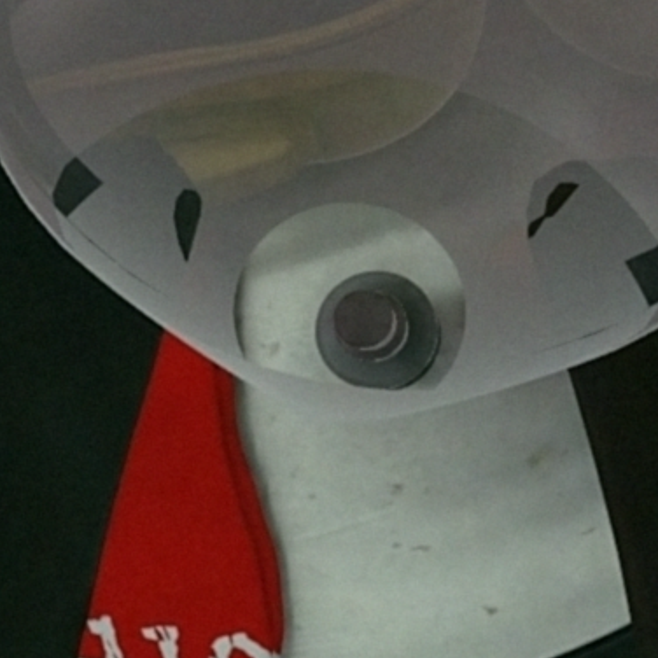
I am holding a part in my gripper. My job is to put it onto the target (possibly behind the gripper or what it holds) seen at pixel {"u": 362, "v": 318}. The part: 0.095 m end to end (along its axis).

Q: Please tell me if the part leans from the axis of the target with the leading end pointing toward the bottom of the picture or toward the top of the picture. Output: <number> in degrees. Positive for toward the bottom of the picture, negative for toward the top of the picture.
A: 7
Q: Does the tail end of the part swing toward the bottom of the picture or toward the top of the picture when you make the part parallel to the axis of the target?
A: down
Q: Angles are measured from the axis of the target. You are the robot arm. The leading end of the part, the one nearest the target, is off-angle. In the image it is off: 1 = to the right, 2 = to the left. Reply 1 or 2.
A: 2
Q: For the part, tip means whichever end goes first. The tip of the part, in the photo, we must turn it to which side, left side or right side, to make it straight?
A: right
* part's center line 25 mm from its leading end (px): (356, 273)
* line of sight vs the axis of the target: 8 deg
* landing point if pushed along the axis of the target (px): (363, 318)
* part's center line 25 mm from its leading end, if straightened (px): (331, 290)
